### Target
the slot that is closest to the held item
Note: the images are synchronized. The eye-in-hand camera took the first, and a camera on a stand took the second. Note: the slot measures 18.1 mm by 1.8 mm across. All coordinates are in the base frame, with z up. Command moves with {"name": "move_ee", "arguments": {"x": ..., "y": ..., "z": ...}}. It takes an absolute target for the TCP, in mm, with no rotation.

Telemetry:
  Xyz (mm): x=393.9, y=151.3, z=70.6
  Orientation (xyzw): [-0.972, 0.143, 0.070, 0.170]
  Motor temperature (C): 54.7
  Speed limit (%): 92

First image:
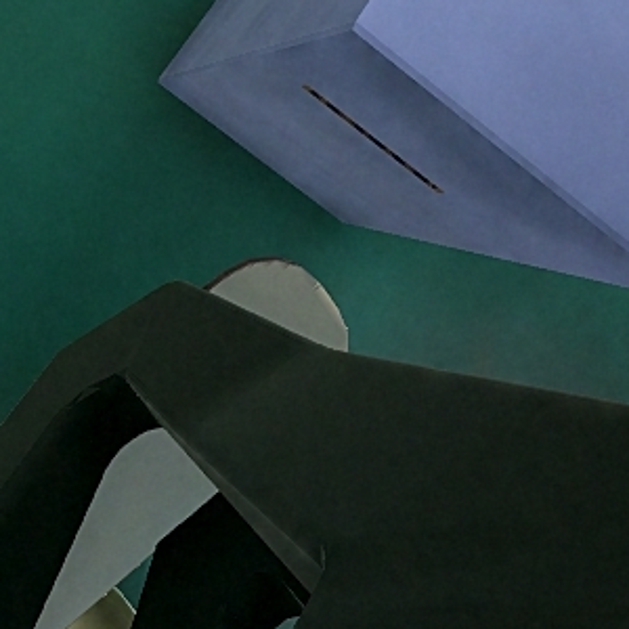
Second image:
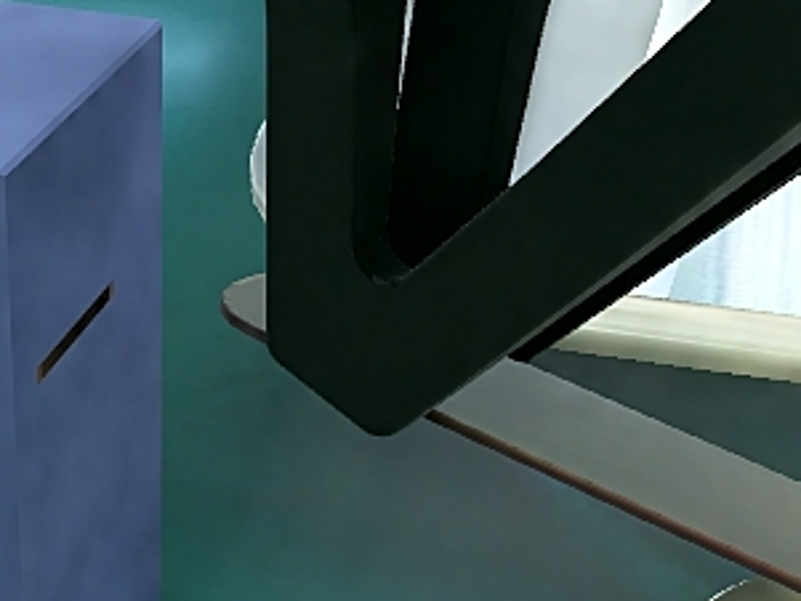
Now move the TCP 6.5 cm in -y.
{"name": "move_ee", "arguments": {"x": 393.9, "y": 86.3, "z": 70.6}}
